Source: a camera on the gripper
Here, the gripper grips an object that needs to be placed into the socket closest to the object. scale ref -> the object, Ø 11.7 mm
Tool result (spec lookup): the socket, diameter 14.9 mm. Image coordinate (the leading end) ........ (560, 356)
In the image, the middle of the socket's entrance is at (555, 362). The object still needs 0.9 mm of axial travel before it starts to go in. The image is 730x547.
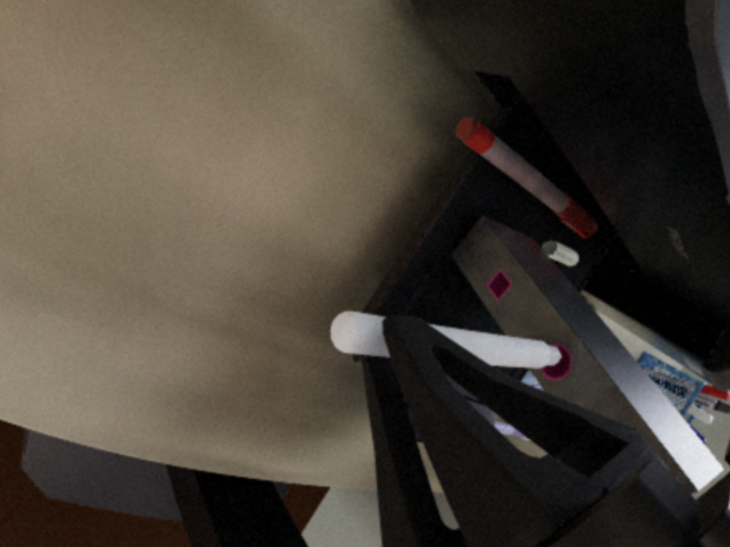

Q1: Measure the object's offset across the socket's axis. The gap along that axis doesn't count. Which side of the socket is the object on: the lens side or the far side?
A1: the lens side

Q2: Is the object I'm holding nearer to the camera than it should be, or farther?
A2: It's nearer than it should be.

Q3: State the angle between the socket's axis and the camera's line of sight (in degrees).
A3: 31 deg

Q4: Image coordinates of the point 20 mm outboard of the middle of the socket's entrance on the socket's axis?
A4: (531, 359)

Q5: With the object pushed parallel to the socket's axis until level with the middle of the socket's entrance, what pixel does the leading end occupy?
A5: (561, 356)

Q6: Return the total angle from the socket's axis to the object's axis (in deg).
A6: 0 deg
